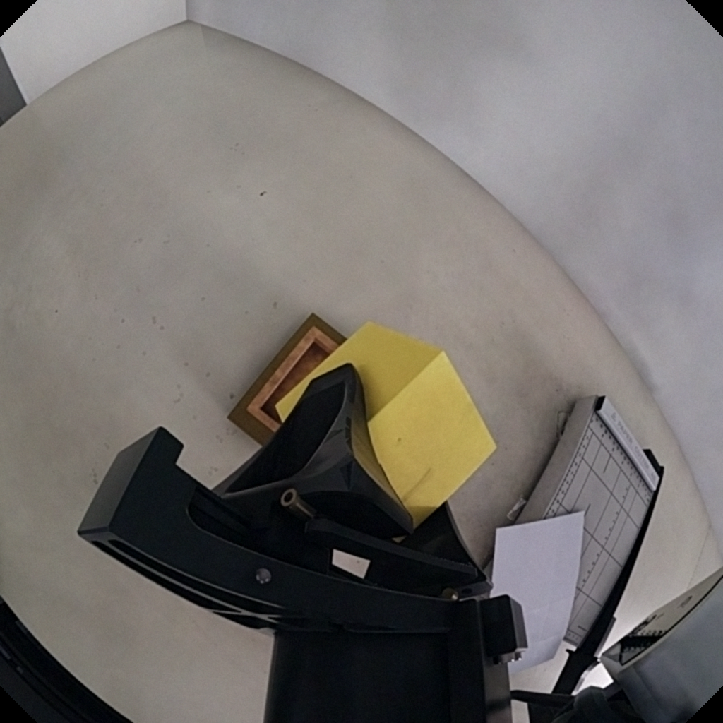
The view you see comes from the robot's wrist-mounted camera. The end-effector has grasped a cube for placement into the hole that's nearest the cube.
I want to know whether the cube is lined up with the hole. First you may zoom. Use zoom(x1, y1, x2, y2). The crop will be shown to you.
zoom(130, 250, 470, 590)
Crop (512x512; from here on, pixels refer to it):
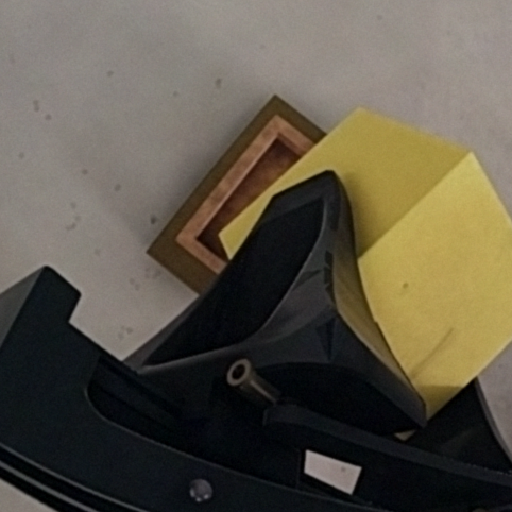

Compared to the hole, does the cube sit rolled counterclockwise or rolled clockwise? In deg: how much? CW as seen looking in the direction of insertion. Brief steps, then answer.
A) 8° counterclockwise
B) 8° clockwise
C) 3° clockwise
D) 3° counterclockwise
Across its leading end, its midline runs from [277, 290] to [406, 171]
Matched to the hole, that would run from [285, 296] to [400, 164]
So it's rolled about 8° clockwise
So: B

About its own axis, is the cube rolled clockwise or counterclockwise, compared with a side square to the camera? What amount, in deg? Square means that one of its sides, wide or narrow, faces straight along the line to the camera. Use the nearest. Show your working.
Across its leading end, its midline runs from [277, 290] to [406, 171]
Square to the camera, that would run from [281, 293] to [403, 167]
So it's rolled about 4° clockwise
So: clockwise, 4°

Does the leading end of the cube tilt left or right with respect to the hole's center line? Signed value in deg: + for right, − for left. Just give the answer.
-12

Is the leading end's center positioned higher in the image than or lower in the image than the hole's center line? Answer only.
lower

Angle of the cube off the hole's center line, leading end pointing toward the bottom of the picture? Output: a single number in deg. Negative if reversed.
-28

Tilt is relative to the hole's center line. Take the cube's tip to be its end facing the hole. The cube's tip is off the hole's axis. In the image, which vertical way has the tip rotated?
Up

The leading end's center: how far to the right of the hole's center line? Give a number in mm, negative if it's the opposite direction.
+10.9

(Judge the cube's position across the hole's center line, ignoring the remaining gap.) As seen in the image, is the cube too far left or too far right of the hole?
Too far right
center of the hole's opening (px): [291, 225]
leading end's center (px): [342, 230]
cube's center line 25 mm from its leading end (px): [375, 262]
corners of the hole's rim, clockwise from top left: [278, 131], [385, 213], [307, 323], [193, 237]
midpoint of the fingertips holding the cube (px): [374, 262]
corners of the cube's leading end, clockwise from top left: [217, 233], [359, 106], [445, 227], [328, 336]
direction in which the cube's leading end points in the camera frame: [-0.40, -0.27, 0.88]
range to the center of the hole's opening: 21.9 cm
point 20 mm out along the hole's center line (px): [298, 220]

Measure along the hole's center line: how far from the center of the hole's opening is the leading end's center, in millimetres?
Can't tell exactly from nearly end-on: probably 43 to 66 mm. A side view would help.
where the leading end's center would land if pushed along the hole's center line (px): [316, 243]
